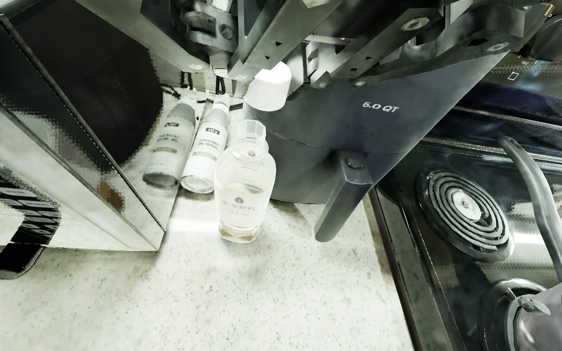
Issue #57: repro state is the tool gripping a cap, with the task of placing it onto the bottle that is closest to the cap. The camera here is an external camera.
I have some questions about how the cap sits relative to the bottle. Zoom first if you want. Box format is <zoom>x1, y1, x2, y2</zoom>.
<zoom>200, 60, 320, 180</zoom>
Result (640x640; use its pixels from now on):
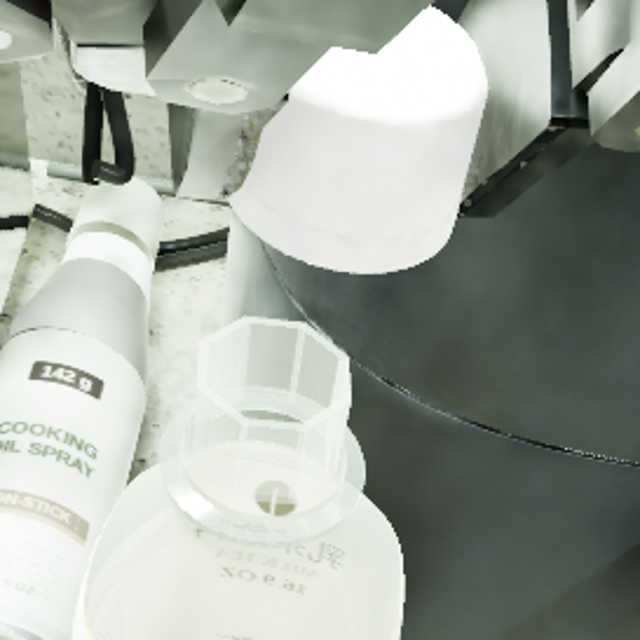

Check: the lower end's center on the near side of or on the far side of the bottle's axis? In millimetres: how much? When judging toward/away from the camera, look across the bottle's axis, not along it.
far side, 0.8 mm

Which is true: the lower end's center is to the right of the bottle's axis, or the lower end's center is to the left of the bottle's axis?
right

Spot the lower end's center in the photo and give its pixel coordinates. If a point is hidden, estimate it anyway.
x=340, y=195

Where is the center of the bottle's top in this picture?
x=274, y=371

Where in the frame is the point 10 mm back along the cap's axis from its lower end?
x=354, y=123

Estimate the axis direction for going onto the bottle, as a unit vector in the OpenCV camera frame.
[-0.21, 0.55, 0.81]

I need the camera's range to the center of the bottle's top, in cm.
16.8 cm

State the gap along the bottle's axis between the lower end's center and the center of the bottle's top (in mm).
30.8 mm

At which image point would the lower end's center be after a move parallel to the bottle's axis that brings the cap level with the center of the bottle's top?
x=311, y=373

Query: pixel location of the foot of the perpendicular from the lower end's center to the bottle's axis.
x=297, y=190
